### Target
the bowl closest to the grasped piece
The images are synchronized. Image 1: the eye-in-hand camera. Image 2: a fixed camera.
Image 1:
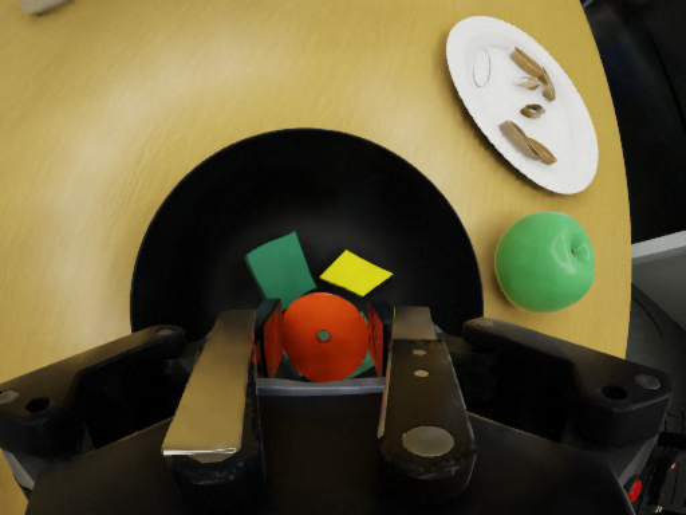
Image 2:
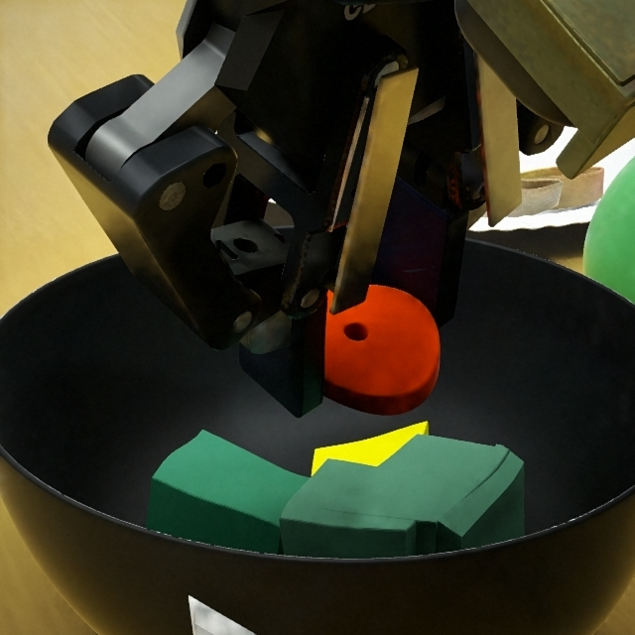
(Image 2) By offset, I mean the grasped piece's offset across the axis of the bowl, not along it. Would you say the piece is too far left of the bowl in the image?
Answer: No

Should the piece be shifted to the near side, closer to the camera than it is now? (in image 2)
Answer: No

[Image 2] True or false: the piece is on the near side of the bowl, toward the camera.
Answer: True

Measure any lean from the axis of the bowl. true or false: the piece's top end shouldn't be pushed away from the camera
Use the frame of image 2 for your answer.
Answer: false

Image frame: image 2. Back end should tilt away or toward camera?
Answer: away
